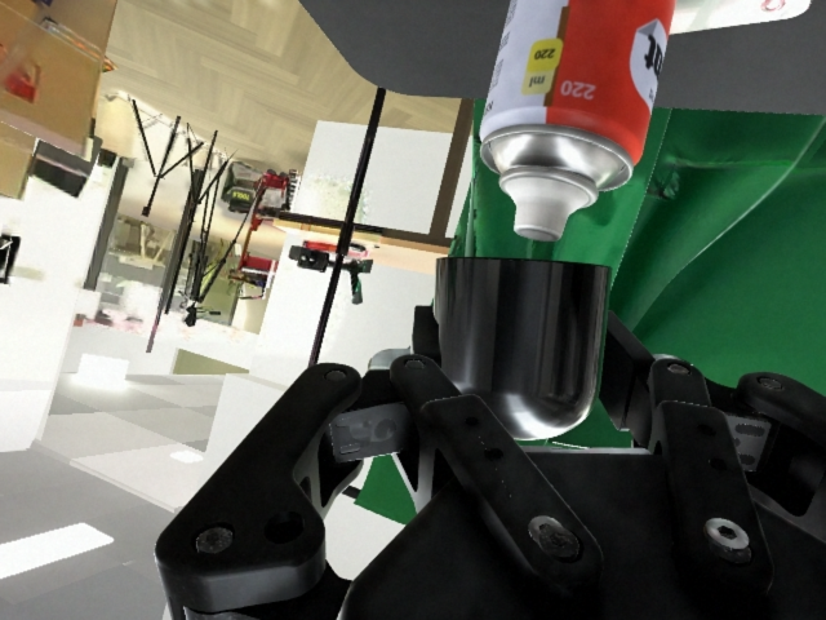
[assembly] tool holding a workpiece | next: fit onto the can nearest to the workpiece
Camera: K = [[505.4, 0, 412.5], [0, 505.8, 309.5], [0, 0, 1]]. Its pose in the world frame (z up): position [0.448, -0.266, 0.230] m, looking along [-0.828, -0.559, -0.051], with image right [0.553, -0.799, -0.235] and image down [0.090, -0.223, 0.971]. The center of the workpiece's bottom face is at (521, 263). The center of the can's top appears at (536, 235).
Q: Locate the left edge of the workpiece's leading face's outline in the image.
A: (436, 259)
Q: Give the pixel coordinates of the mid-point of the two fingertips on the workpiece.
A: (507, 328)
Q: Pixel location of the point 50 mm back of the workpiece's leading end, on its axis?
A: (509, 421)
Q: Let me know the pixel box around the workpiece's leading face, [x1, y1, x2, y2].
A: [435, 256, 612, 269]
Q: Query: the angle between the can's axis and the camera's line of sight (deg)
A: 76.0 deg
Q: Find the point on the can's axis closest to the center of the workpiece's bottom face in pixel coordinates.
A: (528, 270)
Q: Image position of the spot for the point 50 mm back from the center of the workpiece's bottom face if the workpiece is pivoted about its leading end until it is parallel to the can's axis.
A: (484, 420)
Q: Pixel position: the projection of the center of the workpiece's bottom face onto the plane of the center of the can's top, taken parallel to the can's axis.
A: (529, 226)
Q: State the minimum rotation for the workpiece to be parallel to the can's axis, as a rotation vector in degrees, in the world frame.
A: [-12, -1, 0]
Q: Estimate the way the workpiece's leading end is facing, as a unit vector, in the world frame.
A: [-0.01, 0.20, -0.98]
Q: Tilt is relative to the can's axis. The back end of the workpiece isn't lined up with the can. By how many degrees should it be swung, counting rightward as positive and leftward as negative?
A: -8.7°
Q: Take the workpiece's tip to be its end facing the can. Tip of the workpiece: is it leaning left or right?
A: Left.
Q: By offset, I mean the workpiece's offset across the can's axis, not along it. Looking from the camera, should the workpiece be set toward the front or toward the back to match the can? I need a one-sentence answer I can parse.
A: It should be set toward the back.
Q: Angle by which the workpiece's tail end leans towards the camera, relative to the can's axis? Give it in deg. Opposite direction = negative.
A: -7.7
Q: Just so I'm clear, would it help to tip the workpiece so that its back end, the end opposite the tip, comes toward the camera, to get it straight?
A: Yes
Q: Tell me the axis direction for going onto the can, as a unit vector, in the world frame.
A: [0.00, 0.00, -1.00]
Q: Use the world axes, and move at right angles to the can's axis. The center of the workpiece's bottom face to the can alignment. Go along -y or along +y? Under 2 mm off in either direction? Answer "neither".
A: -y
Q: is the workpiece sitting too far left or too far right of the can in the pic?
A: too far left
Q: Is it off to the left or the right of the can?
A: left
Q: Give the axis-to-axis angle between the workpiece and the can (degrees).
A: 11.6 deg
